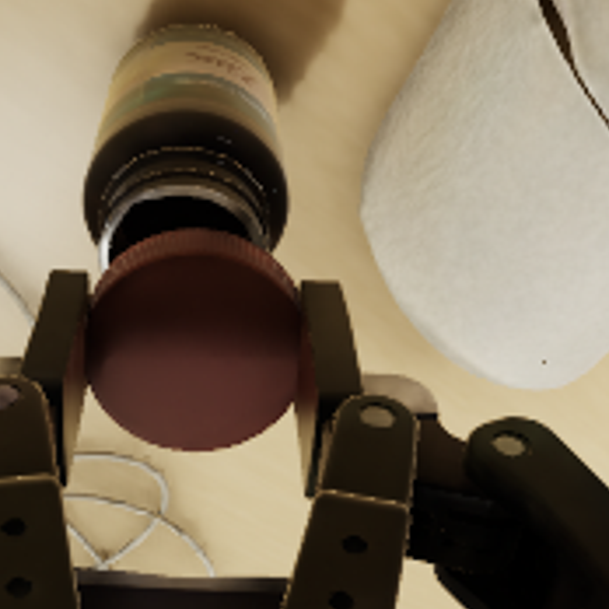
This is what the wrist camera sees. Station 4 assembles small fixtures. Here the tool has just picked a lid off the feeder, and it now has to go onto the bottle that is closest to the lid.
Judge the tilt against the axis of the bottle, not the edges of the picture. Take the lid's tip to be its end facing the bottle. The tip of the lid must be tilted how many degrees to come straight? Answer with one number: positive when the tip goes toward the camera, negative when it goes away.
+9°
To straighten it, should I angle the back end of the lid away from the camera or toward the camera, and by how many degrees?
Away from the camera, 9 degrees
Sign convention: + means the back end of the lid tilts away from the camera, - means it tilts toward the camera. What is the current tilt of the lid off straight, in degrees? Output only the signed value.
-9
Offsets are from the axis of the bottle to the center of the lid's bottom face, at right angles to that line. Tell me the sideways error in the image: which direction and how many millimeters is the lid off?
Right, 3.4 mm
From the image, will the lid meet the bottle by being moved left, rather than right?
Yes
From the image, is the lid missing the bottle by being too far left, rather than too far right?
No
